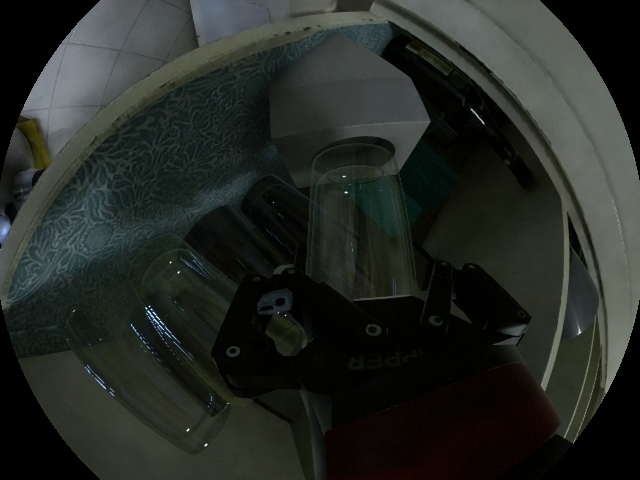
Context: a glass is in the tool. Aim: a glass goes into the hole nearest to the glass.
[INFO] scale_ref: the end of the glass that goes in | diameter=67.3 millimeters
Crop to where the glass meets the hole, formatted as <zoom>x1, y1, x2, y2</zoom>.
<zoom>220, 50, 500, 330</zoom>
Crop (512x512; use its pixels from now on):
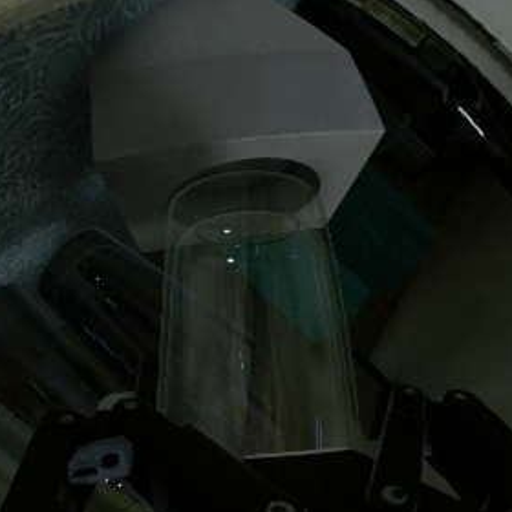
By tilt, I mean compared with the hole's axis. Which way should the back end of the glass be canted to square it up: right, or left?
It should be canted right.
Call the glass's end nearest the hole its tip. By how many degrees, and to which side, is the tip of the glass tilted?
7° to the right
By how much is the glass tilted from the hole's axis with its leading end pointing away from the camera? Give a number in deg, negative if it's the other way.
-1
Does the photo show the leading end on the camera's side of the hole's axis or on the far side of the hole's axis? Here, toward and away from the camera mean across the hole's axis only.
camera's side
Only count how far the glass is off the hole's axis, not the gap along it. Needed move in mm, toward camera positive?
-5.7 mm
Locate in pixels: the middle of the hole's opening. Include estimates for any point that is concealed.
(244, 199)
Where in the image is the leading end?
(244, 202)
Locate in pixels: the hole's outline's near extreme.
(235, 160)
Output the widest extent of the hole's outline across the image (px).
157 px
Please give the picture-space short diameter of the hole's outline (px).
68 px
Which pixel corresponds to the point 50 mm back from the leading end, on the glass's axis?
(253, 320)
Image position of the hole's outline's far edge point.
(250, 227)
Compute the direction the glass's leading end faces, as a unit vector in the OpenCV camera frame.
[-0.04, -1.00, 0.07]
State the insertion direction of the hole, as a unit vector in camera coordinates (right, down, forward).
[-0.14, -0.98, 0.11]
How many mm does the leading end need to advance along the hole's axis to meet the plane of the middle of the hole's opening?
3.8 mm
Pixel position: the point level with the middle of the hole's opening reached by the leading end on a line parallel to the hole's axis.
(242, 194)
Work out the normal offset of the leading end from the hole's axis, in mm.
5.7 mm
